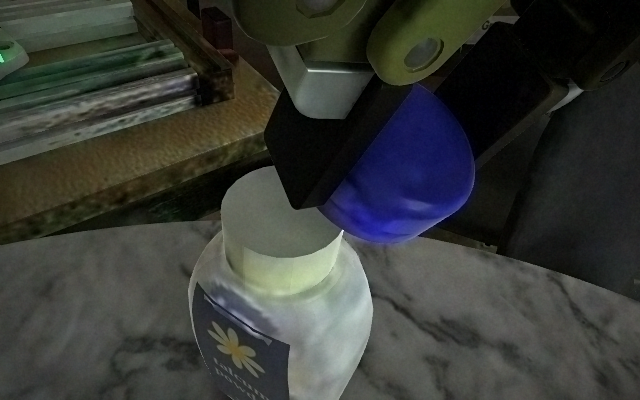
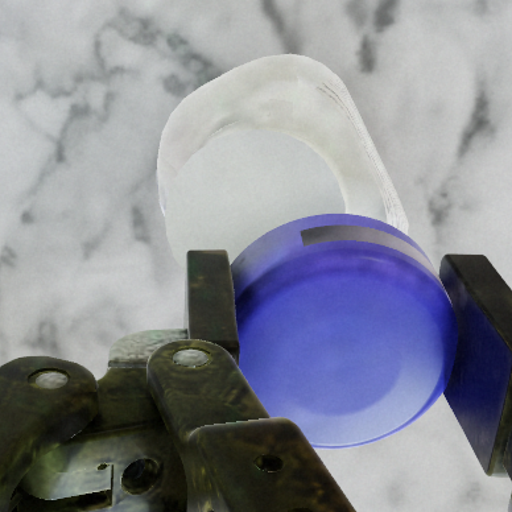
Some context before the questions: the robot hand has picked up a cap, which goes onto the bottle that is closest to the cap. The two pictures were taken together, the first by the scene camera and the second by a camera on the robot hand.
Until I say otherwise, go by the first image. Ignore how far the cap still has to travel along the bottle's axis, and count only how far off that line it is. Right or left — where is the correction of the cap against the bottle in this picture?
Left
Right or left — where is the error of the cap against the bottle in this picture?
Right
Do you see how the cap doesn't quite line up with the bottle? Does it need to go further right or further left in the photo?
It needs to go further left.
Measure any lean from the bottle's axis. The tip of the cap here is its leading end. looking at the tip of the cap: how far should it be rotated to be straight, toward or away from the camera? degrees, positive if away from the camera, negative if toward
-10°
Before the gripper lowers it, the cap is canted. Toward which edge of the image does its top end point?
Right
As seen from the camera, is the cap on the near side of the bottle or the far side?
near
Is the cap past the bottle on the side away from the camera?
No
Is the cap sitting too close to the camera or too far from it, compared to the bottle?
Too close
